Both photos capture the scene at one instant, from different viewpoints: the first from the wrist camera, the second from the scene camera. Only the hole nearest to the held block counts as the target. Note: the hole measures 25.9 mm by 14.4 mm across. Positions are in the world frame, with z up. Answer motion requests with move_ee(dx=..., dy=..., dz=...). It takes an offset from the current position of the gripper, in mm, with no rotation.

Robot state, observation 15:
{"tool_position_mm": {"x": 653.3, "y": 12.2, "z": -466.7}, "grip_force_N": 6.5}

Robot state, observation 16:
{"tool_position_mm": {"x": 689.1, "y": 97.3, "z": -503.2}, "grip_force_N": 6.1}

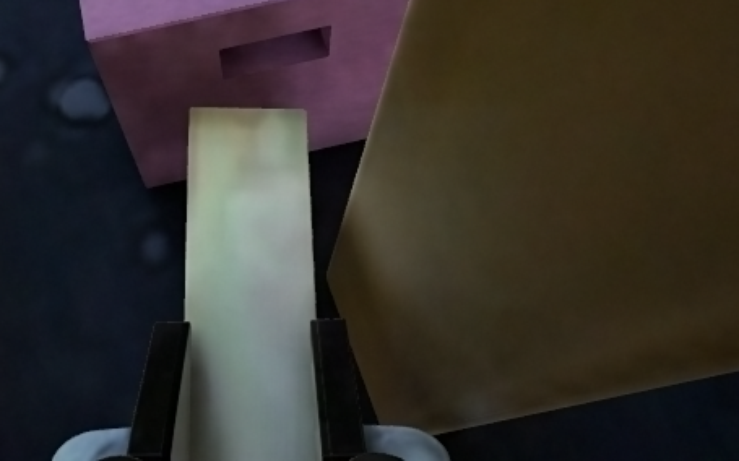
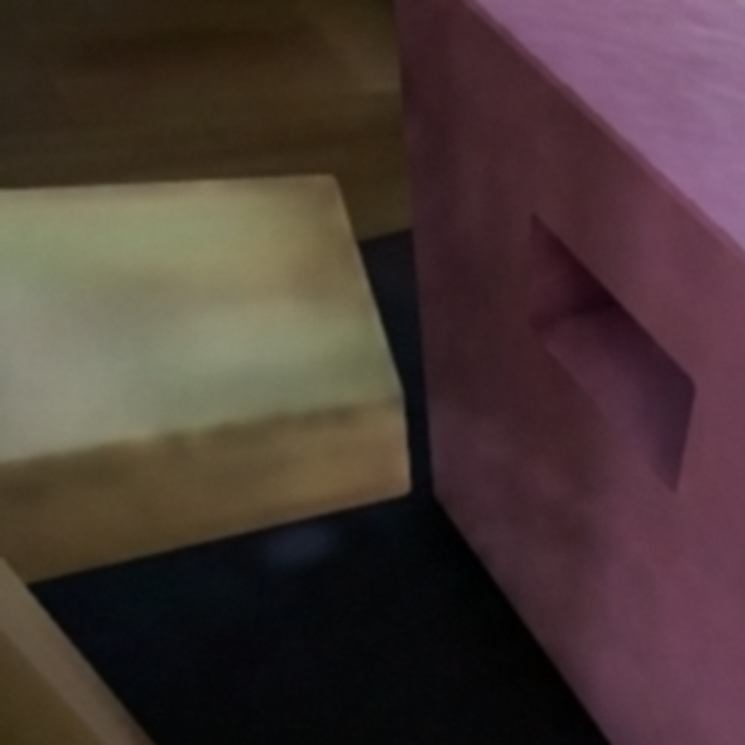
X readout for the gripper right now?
689.1
